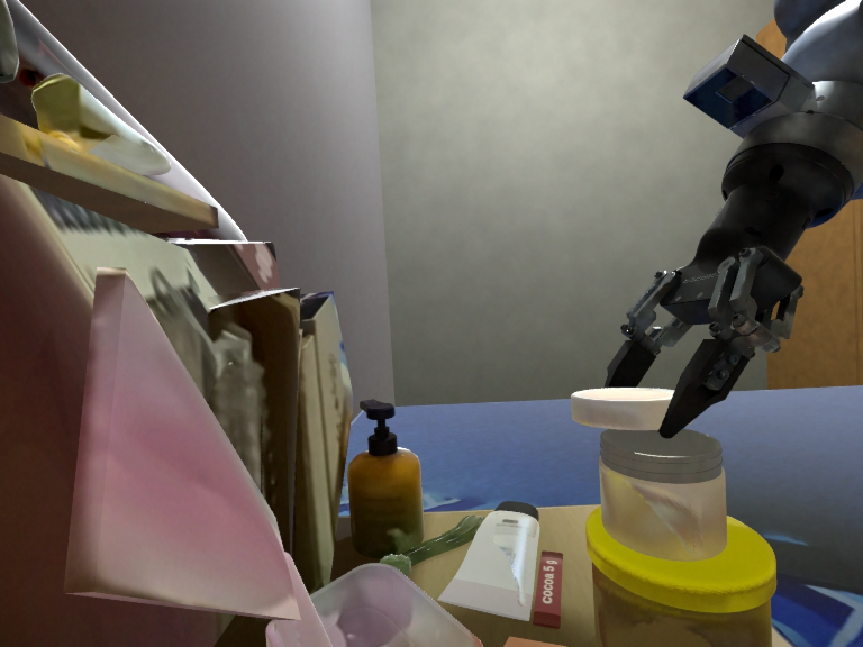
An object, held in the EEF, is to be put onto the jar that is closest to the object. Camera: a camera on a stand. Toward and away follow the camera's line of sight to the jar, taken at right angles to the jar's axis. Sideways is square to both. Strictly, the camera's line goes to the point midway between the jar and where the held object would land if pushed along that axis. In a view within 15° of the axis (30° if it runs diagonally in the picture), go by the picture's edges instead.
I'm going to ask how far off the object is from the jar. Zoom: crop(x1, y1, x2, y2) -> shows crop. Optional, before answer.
crop(480, 290, 780, 590)
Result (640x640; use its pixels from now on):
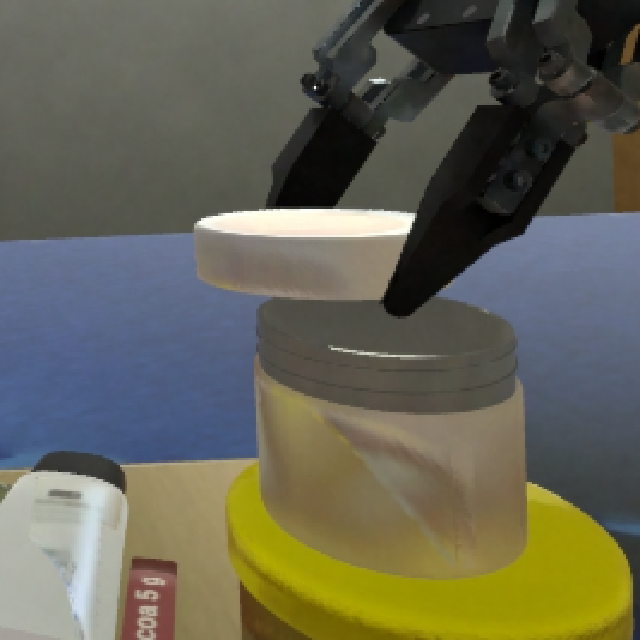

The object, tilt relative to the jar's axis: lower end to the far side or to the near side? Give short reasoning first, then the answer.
If it were straight, the object would be seen about 76° from end-on
It's seen about 80° from end-on
Its rear end leans 80 - 76 = 4° to the far side, so its lower end points to the near side
Answer: Near side

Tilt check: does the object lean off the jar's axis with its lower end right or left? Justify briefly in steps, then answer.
Lower end at (318, 275)
10 mm back along its center line: (316, 241)
If it were straight, that would be at (317, 242)
The difference has a component of 1.1 px left
At about 3.71 px/mm, that's 1.1 / 3.71 = 0.3 mm
Its rear end leans asin(0.3 / 10) = 2° that way, so its lower end points right
Answer: Right

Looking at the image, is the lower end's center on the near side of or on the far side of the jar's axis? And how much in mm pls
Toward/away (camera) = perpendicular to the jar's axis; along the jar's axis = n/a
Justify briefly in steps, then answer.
Lower end at (318, 275), jar at (378, 318)
Gap along the axis ≈ 6.5 mm
Pushed straight on, it lands at (319, 297)
Its miss has a component of 17.3 px to the far side
Scale that way ≈ 1.0 px/mm
Offset = 17.3 / 1.0 = 17.3 mm
Answer: 17.3 mm to the far side
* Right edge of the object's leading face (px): (454, 279)
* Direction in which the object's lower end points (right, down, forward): [0.05, 1.00, -0.04]
